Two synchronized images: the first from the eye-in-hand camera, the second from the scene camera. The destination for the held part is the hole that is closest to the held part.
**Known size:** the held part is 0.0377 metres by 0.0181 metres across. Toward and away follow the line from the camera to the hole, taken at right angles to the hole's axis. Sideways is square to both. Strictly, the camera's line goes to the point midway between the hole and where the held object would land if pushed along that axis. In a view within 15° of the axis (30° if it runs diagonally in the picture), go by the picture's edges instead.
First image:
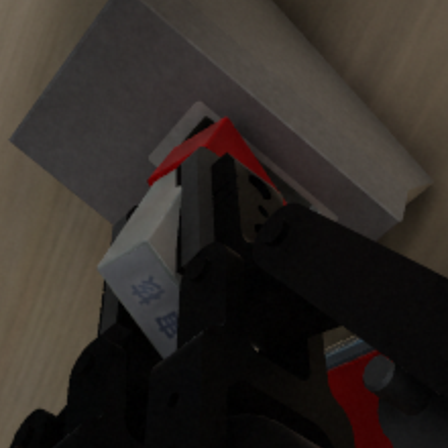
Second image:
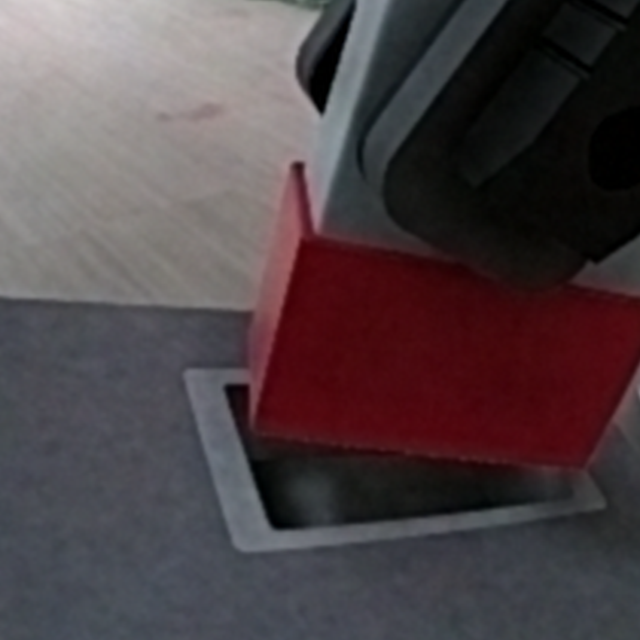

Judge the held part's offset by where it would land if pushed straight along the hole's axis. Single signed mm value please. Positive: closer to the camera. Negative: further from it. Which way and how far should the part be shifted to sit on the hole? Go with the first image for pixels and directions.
-2
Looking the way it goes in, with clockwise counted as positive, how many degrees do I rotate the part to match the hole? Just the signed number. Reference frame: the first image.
-16
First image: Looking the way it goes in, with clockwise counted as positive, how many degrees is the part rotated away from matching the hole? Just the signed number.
+16
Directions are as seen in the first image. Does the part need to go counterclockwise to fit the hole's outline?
Yes
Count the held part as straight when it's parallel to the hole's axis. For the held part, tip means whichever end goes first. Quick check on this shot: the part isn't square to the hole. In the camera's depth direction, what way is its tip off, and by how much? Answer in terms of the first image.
Away from the camera, 8°
